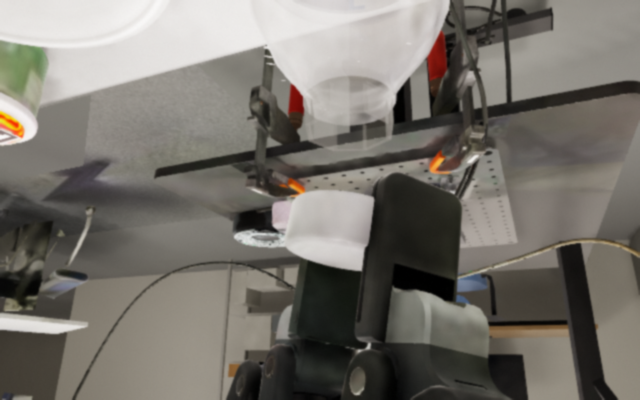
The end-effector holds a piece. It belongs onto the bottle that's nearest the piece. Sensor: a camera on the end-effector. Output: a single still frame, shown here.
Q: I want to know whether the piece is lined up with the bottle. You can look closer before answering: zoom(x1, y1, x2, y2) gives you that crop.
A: zoom(230, 70, 480, 320)
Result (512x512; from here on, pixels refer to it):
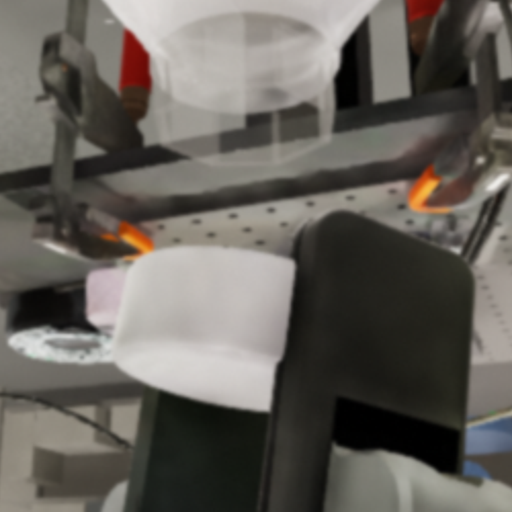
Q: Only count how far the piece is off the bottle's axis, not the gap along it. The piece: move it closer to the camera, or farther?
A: Closer
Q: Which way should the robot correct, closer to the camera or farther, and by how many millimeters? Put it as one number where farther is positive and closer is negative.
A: -3 mm
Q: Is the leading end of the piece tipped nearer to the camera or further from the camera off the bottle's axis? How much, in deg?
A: Further, 1°
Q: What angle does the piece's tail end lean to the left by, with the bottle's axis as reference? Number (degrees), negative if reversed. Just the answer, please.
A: 10
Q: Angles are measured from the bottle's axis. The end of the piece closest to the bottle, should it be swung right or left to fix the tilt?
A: It should be swung left.
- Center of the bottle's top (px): [245, 127]
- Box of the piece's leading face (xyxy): [128, 241, 365, 328]
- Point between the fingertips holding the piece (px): [307, 273]
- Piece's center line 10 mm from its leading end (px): [232, 366]
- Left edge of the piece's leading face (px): [129, 271]
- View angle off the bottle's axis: 62°
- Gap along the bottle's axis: 21 mm
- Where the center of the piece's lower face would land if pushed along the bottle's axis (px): [244, 137]
